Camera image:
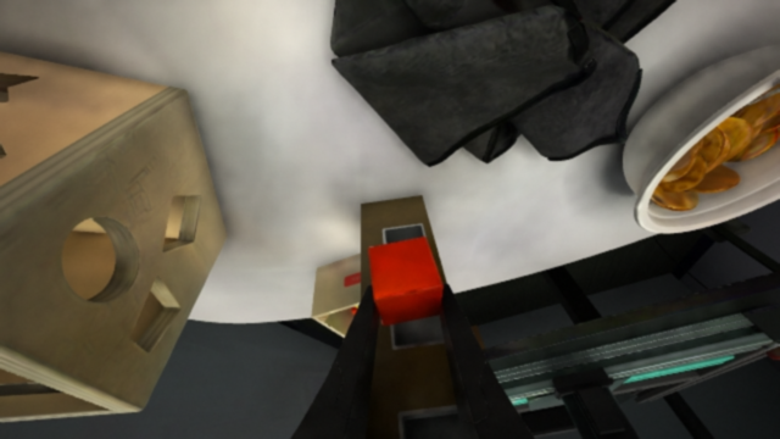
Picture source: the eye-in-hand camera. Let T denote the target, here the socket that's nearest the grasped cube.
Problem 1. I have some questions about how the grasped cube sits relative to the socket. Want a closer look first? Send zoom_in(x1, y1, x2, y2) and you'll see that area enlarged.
zoom_in(320, 220, 480, 380)
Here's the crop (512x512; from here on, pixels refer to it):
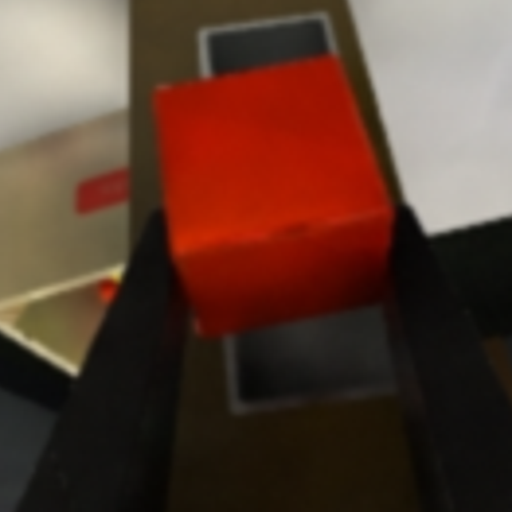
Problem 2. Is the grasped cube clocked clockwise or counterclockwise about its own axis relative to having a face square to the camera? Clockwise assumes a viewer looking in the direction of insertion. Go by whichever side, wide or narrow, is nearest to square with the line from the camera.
counterclockwise
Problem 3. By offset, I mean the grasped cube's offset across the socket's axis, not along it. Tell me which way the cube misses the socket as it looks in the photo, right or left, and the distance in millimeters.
Left, 5 millimeters
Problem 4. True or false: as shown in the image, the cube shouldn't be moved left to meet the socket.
True
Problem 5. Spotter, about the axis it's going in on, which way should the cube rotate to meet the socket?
Clockwise
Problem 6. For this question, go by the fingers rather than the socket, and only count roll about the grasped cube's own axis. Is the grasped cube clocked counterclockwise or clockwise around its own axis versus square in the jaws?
counterclockwise
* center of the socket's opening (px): (311, 311)
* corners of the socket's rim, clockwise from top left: (225, 250), (373, 230), (410, 381), (239, 403)
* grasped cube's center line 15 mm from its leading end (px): (269, 193)
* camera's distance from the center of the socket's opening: 16.5 cm
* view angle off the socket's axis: 23 degrees
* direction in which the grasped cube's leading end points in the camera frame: [0.11, 0.70, 0.71]
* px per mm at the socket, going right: 5.1
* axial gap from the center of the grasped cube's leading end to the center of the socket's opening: 31 mm
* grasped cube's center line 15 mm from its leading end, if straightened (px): (269, 194)
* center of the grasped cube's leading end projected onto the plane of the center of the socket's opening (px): (285, 315)
